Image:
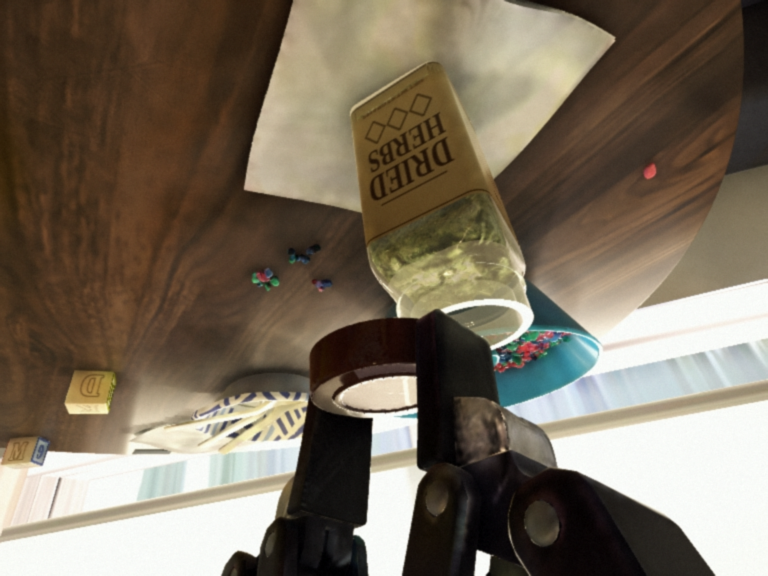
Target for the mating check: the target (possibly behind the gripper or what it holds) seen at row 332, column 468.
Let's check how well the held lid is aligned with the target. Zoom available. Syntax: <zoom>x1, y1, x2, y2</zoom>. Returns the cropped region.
<zoom>150, 140, 580, 570</zoom>
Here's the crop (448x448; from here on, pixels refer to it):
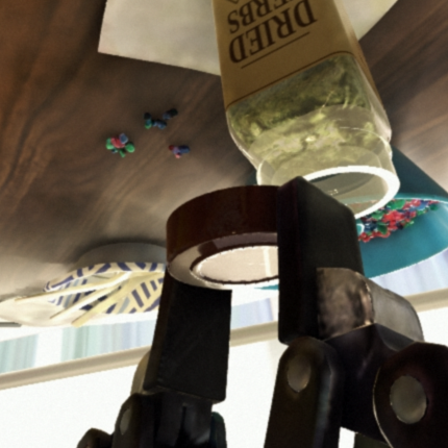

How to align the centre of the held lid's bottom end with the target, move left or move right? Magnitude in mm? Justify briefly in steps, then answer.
Leading end at (246, 223), target at (331, 200)
Gap along the axis ≈ 2.0 mm
Pushed straight on, it lands at (245, 216)
Its miss has a component of 87.8 px left
Scale that way ≈ 3.51 px/mm
Offset = 87.8 / 3.51 = 25.0 mm
Answer: 25.0 mm right

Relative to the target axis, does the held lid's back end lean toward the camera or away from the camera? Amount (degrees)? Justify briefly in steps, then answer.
If it were straight, the held lid would be seen about 67° from end-on
It's seen about 65° from end-on
Its back end leans 67 - 65 = 2° toward the camera, so its leading end points away from the camera
Answer: 2° toward

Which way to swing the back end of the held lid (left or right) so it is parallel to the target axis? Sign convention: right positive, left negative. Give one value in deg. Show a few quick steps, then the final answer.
Leading end at (246, 223)
10 mm back along its center line: (249, 257)
If it were straight, that would be at (250, 257)
The difference has a component of 0.9 px left
At about 3.65 px/mm, that's 0.9 / 3.65 = 0.2 mm
Its back end leans asin(0.2 / 10) = 1° that way, so its leading end points right
Answer: 1

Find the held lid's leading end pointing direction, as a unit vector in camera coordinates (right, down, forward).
[-0.09, -0.82, 0.56]
